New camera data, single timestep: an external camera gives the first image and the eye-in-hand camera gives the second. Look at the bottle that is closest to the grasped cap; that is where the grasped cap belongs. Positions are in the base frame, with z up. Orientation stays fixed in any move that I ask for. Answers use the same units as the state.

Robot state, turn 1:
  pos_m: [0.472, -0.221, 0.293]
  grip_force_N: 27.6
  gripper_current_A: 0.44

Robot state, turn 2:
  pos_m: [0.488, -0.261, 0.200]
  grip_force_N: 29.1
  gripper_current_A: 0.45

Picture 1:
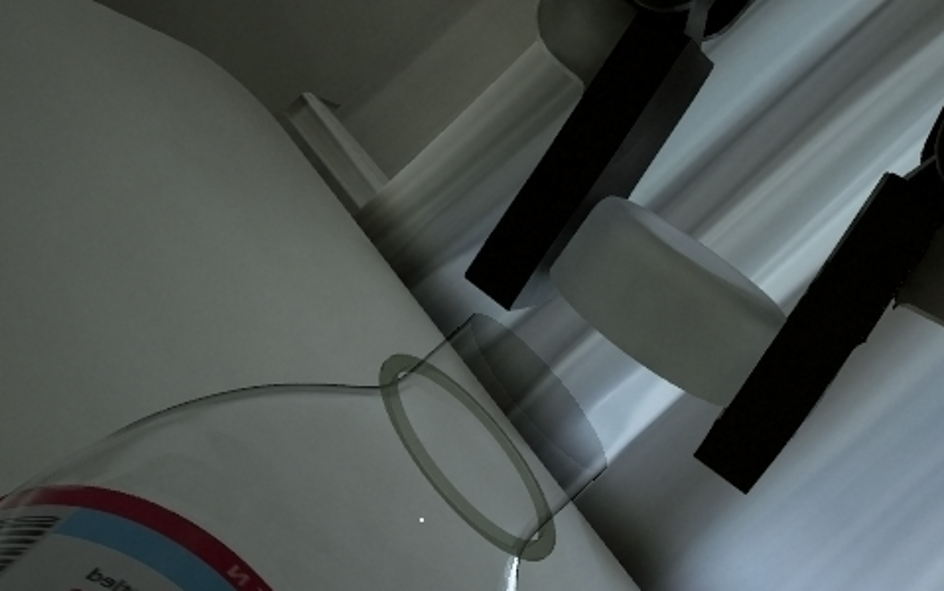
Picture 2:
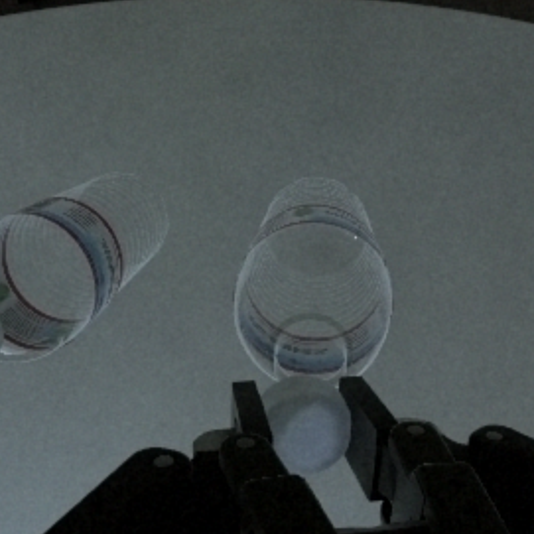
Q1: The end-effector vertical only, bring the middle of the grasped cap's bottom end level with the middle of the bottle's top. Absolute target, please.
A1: [0.488, -0.261, 0.188]
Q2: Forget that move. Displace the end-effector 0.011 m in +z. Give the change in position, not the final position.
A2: [0.000, 0.000, 0.011]
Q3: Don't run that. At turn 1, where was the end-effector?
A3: [0.472, -0.221, 0.293]
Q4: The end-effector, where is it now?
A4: [0.488, -0.261, 0.200]
